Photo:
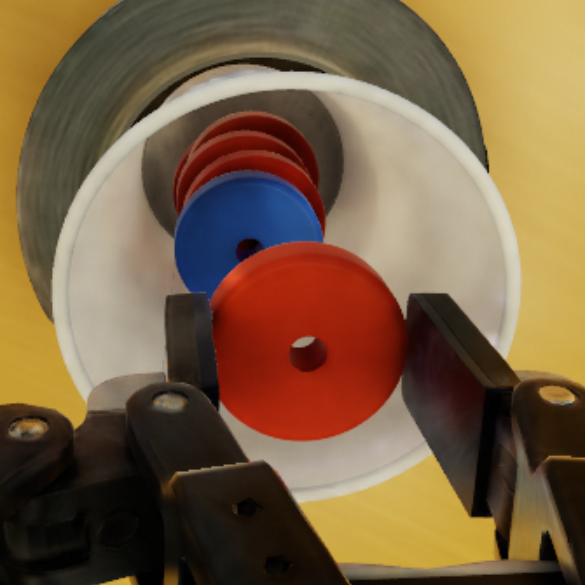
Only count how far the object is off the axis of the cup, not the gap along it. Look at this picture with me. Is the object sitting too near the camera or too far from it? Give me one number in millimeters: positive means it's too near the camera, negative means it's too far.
-4.6 mm
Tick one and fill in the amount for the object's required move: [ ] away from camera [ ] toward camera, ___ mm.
Toward camera, 4.6 mm
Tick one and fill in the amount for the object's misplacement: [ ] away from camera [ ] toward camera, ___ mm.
Away from camera, 4.6 mm
